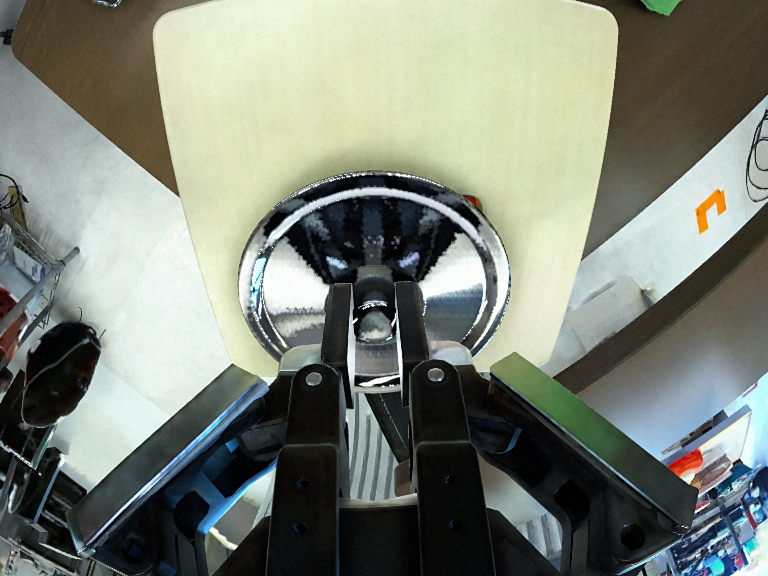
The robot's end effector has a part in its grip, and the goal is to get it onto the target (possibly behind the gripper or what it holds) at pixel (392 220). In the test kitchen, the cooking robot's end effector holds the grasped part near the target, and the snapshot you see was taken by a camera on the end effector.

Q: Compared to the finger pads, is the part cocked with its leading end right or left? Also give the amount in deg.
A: 0°

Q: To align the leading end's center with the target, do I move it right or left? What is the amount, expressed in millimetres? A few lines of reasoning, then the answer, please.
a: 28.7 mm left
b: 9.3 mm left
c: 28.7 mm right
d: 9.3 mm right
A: Leading end at (366, 296), target at (392, 220)
Gap along the axis ≈ 4.4 mm
Pushed straight on, it lands at (367, 288)
Its miss has a component of 26.8 px left
Scale that way ≈ 2.88 px/mm
Offset = 26.8 / 2.88 = 9.3 mm
Final answer: d

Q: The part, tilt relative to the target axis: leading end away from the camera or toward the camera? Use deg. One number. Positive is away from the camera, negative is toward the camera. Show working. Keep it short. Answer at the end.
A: Leading end at (366, 296)
10 mm back along its center line: (366, 314)
If it were straight, that would be at (366, 313)
The difference has a component of 0.6 px away from the camera
At about 2.32 px/mm, that's 0.6 / 2.32 = 0.3 mm
Its rear end leans asin(0.3 / 10) = 2° that way, so its leading end points toward the camera
Final answer: -2

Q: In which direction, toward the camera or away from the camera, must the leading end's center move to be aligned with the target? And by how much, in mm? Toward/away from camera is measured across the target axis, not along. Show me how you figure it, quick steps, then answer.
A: Leading end at (366, 296), target at (392, 220)
Gap along the axis ≈ 4.4 mm
Pushed straight on, it lands at (367, 288)
Its miss has a component of 67.4 px away from the camera
Scale that way ≈ 2.49 px/mm
Offset = 67.4 / 2.49 = 27.1 mm
Final answer: Toward, 27.1 mm
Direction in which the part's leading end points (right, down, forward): [-0.04, -0.59, 0.81]
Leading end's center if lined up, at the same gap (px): (393, 226)
